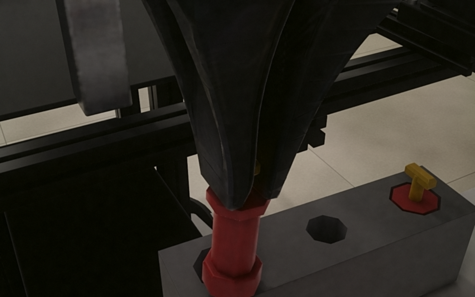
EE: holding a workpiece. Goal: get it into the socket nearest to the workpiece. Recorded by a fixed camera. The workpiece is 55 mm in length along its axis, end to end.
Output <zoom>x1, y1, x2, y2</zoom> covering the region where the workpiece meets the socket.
<zoom>180, 167, 310, 297</zoom>
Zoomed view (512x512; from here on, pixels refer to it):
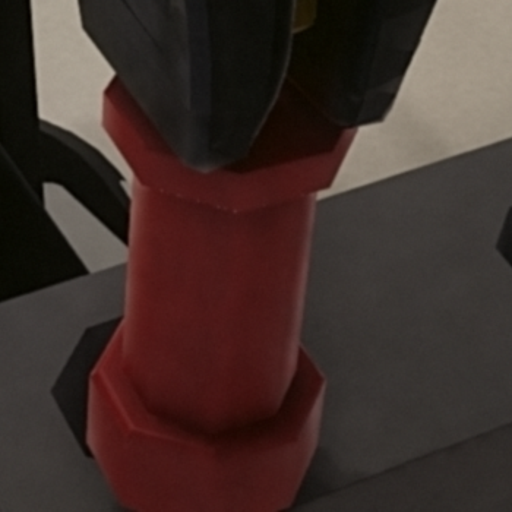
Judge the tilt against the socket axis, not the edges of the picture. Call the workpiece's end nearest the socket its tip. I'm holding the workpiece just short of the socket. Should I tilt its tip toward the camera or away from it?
Away from the camera.
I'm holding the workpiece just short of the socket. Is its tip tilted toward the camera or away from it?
Toward the camera.
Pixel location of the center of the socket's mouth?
(172, 386)
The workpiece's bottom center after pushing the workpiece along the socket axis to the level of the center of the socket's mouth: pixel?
(202, 490)
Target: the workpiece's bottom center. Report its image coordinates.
(201, 451)
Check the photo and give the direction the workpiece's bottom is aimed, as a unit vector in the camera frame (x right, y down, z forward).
[-0.07, 0.84, 0.53]
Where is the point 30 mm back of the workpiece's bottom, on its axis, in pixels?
(225, 189)
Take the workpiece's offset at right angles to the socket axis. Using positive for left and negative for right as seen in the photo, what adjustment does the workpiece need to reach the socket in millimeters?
+3 mm
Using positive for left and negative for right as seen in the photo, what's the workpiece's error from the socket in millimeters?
-3 mm
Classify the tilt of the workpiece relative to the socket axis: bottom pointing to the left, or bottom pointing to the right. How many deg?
Left, 4.1°
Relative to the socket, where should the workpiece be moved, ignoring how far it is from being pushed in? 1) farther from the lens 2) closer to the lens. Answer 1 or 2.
1
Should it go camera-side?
No.
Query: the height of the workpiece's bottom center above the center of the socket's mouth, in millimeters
5 mm
